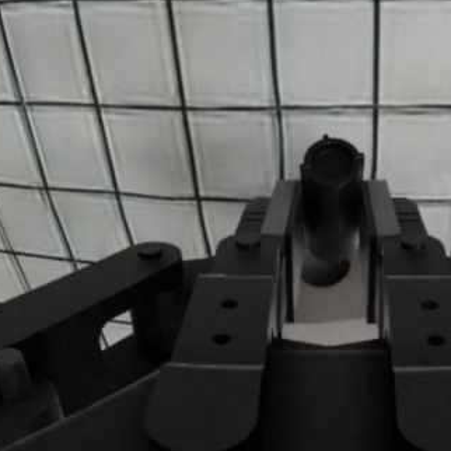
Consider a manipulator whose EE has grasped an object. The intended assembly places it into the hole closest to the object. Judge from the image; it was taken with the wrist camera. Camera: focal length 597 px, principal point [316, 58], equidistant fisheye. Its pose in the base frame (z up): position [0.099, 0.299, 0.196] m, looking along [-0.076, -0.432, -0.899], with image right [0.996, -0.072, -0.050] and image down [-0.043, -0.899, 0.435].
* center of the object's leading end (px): [332, 238]
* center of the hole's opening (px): [322, 260]
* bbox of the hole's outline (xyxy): [294, 235, 351, 287]
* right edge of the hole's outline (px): [350, 255]
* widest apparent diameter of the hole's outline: 58 px
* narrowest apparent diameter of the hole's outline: 52 px
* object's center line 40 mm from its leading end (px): [332, 164]
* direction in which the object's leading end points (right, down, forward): [0.02, 0.68, 0.73]
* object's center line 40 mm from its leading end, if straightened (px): [321, 167]
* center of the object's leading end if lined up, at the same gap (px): [316, 232]
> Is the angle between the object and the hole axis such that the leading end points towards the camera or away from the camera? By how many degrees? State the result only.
0°
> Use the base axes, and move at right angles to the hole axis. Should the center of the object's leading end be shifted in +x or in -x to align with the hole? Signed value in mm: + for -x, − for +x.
4.5
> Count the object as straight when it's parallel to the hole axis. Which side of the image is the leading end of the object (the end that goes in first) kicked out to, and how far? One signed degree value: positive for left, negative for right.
4°
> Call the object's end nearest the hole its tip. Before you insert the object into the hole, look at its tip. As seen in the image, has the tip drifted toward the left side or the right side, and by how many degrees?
The left side, 4 degrees
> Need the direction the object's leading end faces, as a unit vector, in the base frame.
[-0.06, -0.93, -0.36]
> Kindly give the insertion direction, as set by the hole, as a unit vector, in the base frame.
[0.00, -0.93, -0.38]
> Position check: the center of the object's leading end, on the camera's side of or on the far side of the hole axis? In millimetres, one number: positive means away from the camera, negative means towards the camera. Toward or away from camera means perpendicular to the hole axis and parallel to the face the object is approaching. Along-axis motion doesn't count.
-2.7
